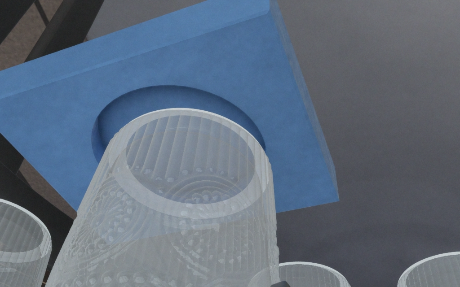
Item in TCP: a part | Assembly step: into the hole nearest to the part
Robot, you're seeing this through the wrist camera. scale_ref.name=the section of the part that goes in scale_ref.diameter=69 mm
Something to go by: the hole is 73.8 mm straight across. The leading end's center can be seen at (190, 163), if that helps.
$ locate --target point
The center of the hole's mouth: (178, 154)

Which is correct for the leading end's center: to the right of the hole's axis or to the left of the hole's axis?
right
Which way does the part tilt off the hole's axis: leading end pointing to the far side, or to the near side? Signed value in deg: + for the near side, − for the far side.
1
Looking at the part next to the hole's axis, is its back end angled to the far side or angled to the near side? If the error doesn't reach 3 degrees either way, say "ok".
ok
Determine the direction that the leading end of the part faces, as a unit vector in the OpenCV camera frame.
[0.07, -0.70, 0.71]
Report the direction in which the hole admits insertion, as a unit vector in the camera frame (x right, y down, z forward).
[0.06, -0.70, 0.72]
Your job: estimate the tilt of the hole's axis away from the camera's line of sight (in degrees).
46
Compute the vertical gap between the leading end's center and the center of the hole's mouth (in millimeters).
4.1
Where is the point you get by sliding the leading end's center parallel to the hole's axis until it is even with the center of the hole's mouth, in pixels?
(191, 156)
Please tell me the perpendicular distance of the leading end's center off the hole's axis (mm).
5.4
